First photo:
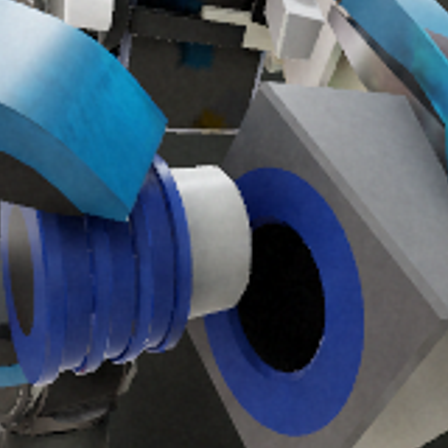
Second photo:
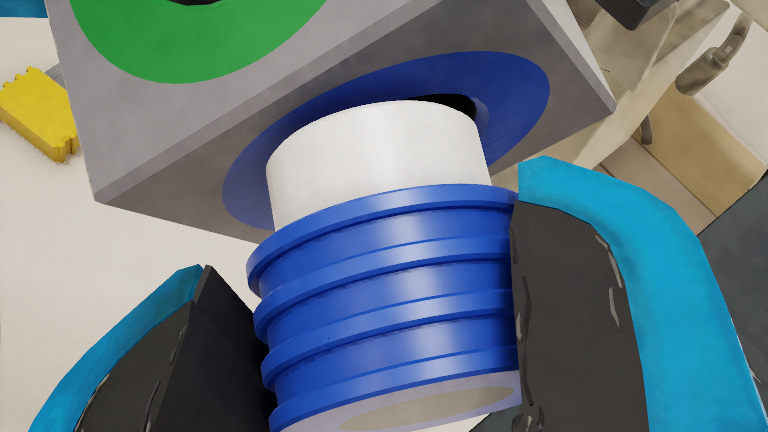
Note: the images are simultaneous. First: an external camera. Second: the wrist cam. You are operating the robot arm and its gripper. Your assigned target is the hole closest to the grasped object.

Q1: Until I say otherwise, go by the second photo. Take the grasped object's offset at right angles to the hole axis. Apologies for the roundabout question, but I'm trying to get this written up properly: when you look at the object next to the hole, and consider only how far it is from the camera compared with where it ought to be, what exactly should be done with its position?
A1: Move it farther from the camera
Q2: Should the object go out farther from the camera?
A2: Yes
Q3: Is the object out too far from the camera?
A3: No
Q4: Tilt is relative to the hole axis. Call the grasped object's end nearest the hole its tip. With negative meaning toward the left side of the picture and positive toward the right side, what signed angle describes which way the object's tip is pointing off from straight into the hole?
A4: +8.0°
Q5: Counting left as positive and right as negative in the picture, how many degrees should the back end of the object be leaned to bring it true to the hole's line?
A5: -8.0°
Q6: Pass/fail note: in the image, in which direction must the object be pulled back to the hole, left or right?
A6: Right
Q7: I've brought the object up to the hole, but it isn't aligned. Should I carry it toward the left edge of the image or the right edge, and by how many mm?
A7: The right edge, 2.5 mm
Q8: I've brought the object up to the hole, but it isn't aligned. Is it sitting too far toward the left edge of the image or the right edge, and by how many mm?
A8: The left edge, 2.5 mm
